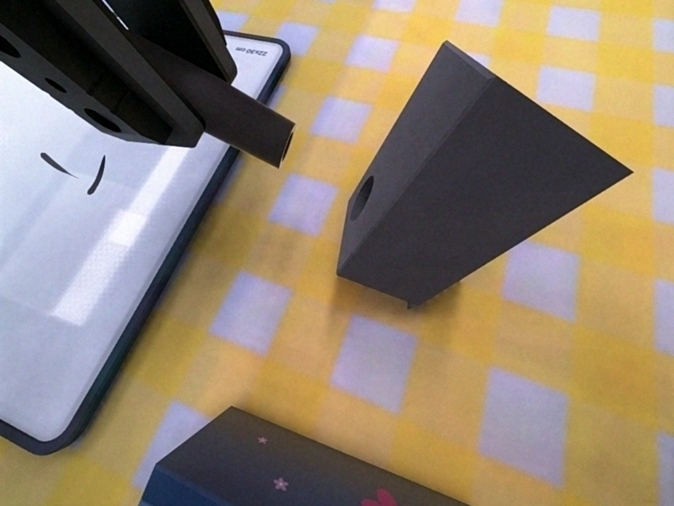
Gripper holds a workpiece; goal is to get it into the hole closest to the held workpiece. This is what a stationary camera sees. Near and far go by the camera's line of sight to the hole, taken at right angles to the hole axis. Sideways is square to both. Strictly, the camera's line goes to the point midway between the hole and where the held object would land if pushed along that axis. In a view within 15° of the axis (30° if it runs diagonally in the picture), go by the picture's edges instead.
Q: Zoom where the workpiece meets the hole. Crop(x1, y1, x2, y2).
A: crop(100, 10, 420, 330)
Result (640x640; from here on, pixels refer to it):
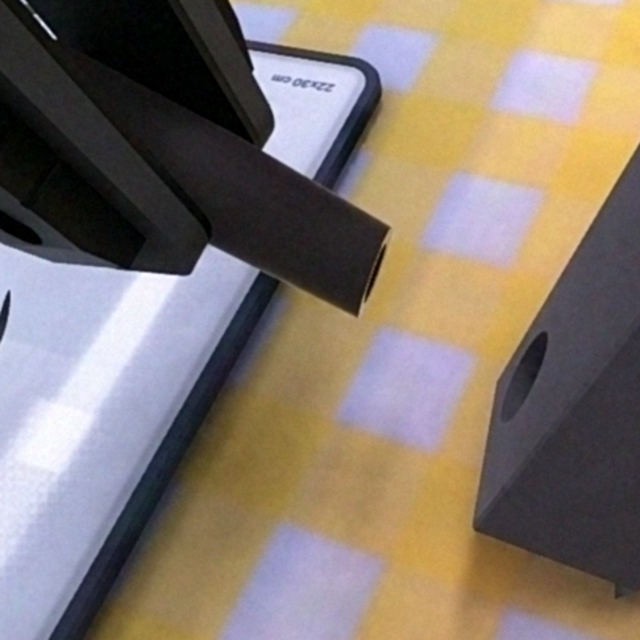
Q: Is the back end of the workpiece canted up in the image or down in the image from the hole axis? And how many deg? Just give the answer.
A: 1.9 degrees up
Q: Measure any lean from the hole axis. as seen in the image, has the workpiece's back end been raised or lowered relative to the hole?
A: it's been raised.
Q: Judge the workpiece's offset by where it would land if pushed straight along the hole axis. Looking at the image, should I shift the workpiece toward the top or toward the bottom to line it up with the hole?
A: Shift it toward the bottom of the image.
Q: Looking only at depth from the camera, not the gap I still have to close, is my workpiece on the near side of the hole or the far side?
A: It's on the far side.
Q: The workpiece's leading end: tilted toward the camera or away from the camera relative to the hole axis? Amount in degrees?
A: 4.7 degrees away
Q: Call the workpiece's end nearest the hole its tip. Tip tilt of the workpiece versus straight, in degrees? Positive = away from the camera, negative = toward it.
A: +4.7°
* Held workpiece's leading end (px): [377, 274]
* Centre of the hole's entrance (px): [523, 377]
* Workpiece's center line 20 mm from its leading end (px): [250, 206]
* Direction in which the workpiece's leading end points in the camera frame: [0.88, 0.36, 0.31]
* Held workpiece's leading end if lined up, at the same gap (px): [362, 302]
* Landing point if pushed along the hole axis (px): [529, 348]
